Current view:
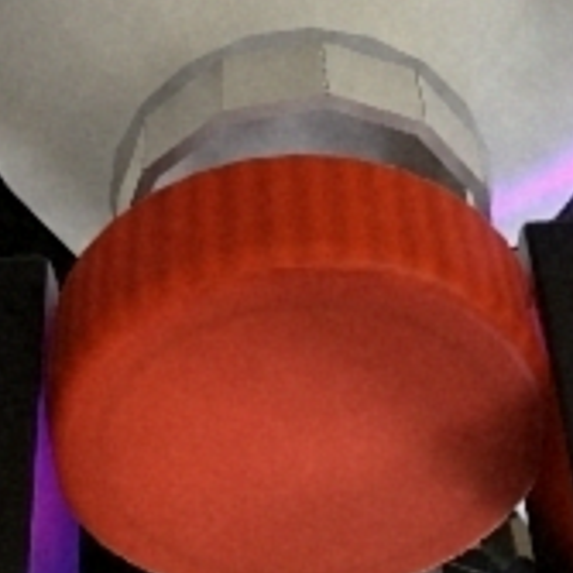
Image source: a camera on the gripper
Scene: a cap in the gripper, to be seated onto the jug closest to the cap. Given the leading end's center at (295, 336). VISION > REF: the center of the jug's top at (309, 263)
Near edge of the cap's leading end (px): (282, 144)
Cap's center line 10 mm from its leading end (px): (301, 424)
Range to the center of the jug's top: 13.1 cm
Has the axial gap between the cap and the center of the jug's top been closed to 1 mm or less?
No
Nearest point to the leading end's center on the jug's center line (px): (315, 335)
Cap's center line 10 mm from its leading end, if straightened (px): (299, 416)
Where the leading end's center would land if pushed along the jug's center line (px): (291, 264)
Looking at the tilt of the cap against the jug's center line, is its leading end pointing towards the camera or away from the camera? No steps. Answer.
Towards
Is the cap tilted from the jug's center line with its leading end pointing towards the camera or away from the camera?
Towards
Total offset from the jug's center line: 2 mm
